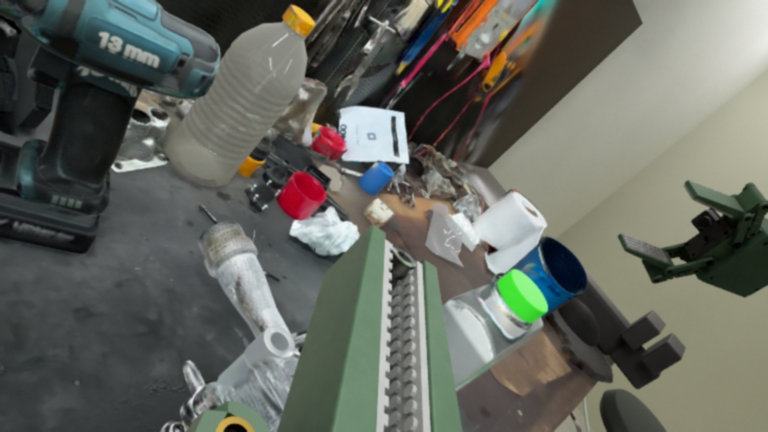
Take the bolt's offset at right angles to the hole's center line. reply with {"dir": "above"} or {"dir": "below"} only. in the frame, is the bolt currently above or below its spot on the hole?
{"dir": "below"}
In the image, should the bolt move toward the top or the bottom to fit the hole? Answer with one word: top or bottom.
top
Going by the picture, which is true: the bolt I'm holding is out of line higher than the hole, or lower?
lower
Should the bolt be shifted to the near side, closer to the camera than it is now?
Yes
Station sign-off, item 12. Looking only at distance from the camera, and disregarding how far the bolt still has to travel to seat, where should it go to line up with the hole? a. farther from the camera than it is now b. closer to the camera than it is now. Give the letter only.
b
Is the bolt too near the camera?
No
